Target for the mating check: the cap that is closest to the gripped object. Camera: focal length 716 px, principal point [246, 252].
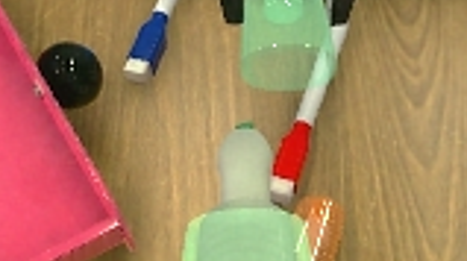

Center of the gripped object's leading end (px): [244, 122]
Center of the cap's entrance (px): [288, 68]
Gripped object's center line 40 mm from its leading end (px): [246, 255]
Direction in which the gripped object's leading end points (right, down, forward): [-0.01, -0.79, 0.61]
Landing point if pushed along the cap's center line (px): [243, 64]
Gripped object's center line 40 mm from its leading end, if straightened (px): [247, 258]
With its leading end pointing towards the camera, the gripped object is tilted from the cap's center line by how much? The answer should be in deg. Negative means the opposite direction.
-1
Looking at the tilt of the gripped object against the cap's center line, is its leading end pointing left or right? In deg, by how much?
0°
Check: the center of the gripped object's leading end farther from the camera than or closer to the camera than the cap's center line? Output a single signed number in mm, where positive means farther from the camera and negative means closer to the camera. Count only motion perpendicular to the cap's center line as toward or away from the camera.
-2.2
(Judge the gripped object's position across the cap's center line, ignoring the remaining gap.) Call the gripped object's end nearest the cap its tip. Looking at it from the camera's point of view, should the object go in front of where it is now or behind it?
behind
